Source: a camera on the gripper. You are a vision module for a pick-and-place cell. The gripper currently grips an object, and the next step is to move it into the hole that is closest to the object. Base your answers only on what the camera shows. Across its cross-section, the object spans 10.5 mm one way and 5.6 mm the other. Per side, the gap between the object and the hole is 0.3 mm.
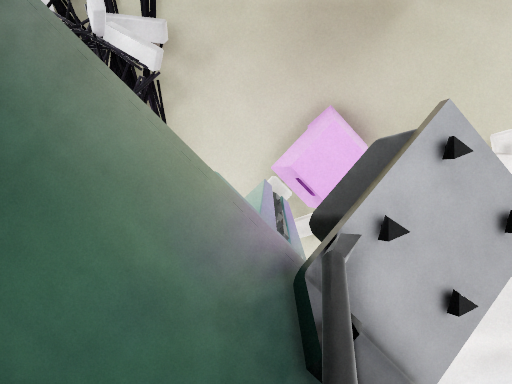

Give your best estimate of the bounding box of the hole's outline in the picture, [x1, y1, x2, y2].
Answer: [294, 178, 316, 196]

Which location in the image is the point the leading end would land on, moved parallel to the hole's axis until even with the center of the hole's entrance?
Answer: (295, 170)

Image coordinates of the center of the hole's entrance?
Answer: (305, 187)

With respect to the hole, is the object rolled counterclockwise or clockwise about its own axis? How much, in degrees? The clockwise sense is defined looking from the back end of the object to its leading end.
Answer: 2 deg counterclockwise

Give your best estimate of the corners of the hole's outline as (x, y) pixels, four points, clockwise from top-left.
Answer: (294, 178), (299, 178), (316, 196), (311, 195)

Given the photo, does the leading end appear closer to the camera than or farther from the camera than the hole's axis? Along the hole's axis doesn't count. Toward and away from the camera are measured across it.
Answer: closer

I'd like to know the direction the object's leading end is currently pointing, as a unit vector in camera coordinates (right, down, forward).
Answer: [0.69, -0.72, 0.05]

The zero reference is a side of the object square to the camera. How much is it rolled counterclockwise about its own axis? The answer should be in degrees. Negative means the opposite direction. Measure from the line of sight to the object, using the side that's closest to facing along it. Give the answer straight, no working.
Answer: -10

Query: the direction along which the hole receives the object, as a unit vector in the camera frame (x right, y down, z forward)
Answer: [0.69, -0.72, 0.13]

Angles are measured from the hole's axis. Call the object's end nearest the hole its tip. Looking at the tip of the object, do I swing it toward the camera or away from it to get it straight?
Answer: Away

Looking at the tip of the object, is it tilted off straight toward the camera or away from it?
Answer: Toward

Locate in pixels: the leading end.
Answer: (283, 184)
